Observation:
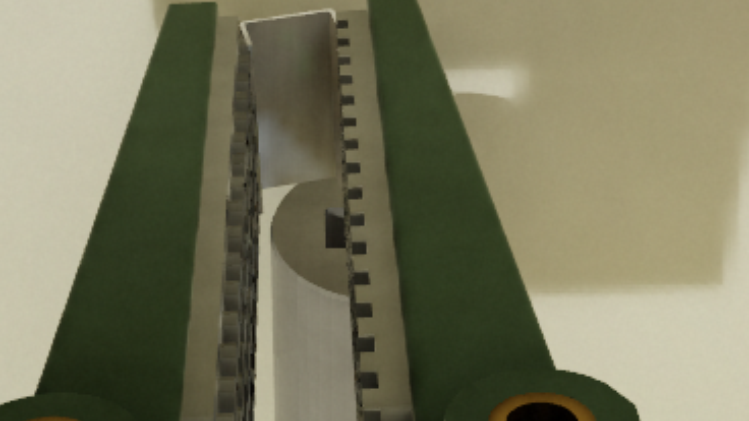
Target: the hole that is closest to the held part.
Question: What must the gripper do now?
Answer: Tilt the held part's tail end 2° right and 4° towards the camera, pivoting on its leading end. Twist it 12° clockwise, as seen from its tail end. Move the held part 8.2 mm right and 10.6 mm away from the camera. Then push it straight in.
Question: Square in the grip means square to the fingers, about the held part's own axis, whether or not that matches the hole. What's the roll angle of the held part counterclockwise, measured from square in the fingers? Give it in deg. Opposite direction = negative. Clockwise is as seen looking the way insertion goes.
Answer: 11
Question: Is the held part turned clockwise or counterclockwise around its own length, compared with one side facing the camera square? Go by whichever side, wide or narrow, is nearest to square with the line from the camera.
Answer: Counterclockwise
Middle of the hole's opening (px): [377, 226]
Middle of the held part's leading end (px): [300, 194]
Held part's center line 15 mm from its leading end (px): [293, 66]
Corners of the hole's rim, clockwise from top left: [324, 207], [428, 205], [432, 246], [325, 248]
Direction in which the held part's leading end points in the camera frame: [0.03, 0.87, 0.50]
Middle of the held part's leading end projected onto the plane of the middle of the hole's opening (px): [301, 292]
